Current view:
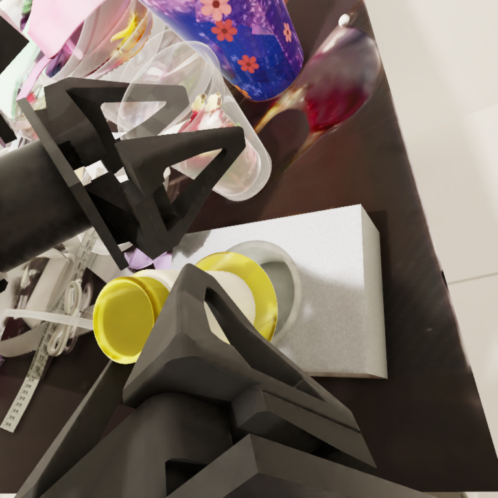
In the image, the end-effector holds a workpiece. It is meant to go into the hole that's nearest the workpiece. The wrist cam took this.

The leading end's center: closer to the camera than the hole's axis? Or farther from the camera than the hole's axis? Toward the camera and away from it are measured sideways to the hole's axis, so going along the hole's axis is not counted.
Closer
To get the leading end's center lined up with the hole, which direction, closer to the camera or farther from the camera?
Farther
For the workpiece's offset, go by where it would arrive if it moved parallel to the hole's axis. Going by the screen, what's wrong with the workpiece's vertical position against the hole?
It's low
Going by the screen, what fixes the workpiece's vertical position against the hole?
Bring it higher
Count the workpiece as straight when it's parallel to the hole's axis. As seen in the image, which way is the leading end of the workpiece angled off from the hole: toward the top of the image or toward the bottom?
top
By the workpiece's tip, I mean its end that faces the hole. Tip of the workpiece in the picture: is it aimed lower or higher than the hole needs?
higher
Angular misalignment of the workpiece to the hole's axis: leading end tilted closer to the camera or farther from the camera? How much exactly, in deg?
Farther, 7 degrees
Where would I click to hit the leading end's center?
(225, 309)
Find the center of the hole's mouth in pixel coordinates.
(246, 295)
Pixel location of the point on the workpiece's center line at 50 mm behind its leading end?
(158, 315)
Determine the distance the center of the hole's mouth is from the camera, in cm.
22.9 cm
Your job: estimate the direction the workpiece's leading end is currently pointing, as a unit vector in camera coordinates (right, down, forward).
[0.47, 0.08, 0.88]
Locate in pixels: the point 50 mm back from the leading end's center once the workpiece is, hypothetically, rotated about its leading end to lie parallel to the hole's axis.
(157, 284)
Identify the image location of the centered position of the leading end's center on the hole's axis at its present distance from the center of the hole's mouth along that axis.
(220, 284)
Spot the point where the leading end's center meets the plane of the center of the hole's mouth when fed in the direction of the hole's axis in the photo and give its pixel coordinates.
(251, 318)
